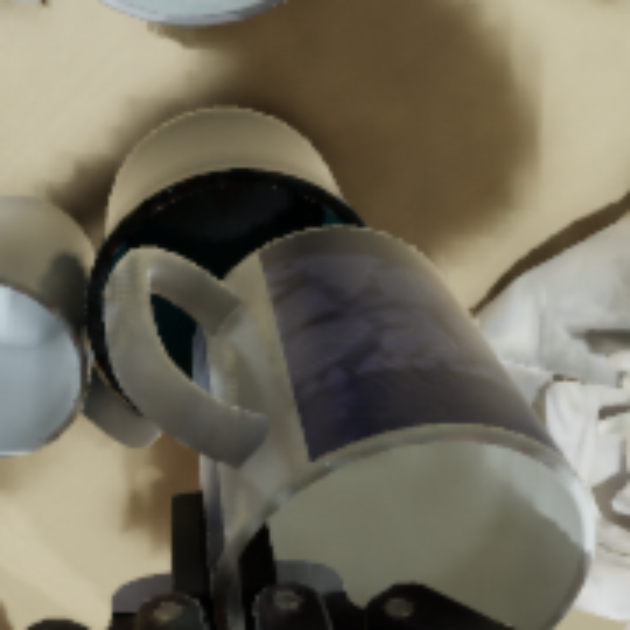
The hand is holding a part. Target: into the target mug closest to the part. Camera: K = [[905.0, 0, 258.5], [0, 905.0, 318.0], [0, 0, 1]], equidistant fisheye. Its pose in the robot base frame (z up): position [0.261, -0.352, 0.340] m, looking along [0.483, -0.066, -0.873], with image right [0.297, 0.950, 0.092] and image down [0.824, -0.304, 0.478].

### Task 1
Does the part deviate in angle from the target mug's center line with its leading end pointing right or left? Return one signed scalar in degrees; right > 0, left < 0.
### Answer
-1.3
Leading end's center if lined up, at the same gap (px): [254, 407]
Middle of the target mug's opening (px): [240, 318]

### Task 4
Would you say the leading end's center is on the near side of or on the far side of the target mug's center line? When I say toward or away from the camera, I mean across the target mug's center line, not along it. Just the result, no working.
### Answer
Near side

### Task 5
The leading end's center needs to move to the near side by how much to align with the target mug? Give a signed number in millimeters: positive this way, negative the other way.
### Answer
-13

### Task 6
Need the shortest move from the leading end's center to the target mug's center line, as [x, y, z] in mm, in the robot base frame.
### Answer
[10.5, -24.8, 0.0]
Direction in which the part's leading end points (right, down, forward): [-0.11, -0.47, 0.88]
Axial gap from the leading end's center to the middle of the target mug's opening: 53 mm

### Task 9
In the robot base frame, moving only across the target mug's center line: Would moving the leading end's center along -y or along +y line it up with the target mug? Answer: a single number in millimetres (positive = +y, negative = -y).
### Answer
-25
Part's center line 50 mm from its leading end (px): [366, 460]

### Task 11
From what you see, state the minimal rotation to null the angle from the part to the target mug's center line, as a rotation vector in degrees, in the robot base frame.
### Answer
[1, 0, 0]

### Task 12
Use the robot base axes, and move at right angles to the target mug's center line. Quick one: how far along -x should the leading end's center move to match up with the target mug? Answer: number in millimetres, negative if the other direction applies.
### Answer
-10
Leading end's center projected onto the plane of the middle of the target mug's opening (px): [302, 268]
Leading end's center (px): [328, 351]

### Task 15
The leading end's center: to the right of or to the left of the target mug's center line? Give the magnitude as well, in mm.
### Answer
Right, 24 mm

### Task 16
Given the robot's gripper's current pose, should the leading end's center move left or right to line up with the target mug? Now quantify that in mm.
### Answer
Left, 24 mm
